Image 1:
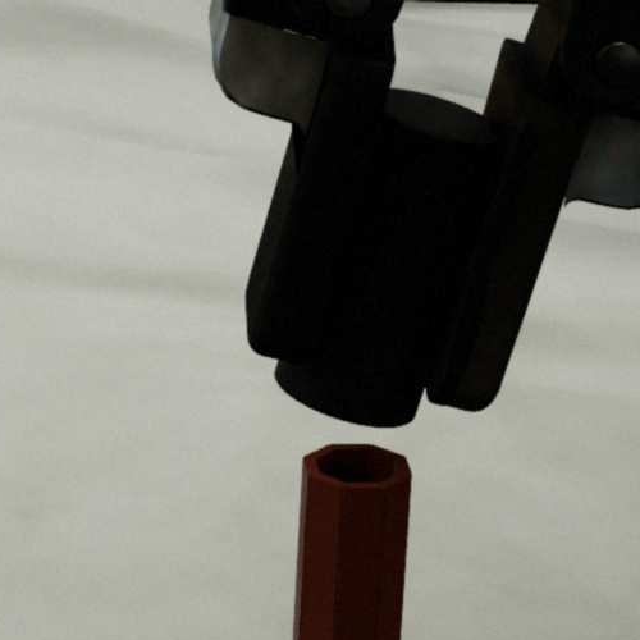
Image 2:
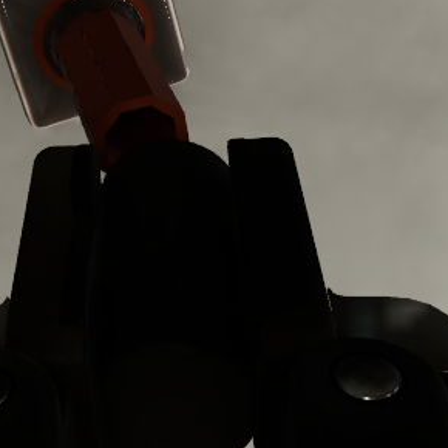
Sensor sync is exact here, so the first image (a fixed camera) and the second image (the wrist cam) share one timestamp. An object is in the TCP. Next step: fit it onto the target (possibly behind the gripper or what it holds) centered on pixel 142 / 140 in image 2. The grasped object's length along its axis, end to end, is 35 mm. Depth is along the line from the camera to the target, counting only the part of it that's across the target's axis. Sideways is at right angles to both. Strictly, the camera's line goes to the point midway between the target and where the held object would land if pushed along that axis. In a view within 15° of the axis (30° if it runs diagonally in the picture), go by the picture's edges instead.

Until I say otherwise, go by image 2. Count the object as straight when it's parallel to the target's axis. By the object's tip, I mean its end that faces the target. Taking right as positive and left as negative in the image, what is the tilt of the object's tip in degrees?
14.2°
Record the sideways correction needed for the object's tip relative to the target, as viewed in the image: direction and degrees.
Left, 14.2°
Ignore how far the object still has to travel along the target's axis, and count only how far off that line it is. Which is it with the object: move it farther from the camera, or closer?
Move it closer to the camera, 4.9 mm.
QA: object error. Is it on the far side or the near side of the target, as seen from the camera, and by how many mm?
Far side, 4.9 mm
